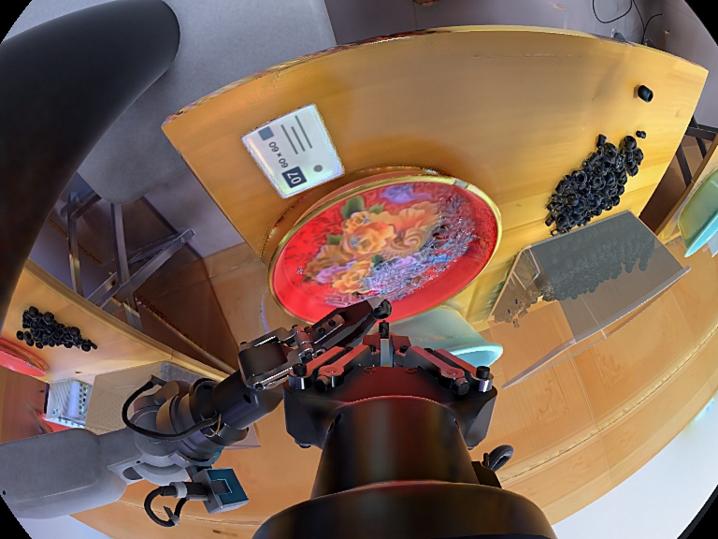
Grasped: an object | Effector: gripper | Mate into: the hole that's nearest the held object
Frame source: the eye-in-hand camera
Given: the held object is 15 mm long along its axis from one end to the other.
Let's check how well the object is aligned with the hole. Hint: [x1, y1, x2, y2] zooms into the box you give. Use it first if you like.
[350, 280, 450, 380]
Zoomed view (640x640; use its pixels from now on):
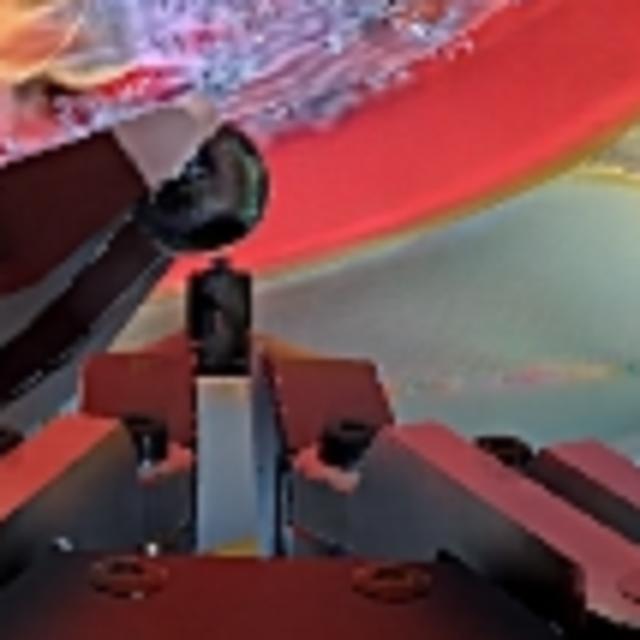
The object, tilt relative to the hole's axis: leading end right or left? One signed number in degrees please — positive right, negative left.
+17
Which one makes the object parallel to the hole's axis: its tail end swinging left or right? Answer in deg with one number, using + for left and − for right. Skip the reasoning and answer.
-17
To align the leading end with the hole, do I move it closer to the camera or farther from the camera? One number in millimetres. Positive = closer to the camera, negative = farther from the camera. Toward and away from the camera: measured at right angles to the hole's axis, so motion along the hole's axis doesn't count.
-2
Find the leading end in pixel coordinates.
[220, 257]
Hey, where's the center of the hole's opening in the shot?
[213, 234]
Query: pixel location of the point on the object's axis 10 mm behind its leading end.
[219, 337]
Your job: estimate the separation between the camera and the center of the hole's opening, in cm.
23.7 cm
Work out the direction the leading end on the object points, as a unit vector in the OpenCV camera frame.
[0.04, -0.95, 0.31]
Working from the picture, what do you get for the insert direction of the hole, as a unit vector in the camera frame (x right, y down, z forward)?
[-0.21, -0.81, 0.55]
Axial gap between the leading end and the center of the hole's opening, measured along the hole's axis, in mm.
4 mm
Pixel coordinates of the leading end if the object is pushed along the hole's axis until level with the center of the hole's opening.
[212, 227]
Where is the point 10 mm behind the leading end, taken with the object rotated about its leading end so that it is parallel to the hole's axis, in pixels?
[241, 329]
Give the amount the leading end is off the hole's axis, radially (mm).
2
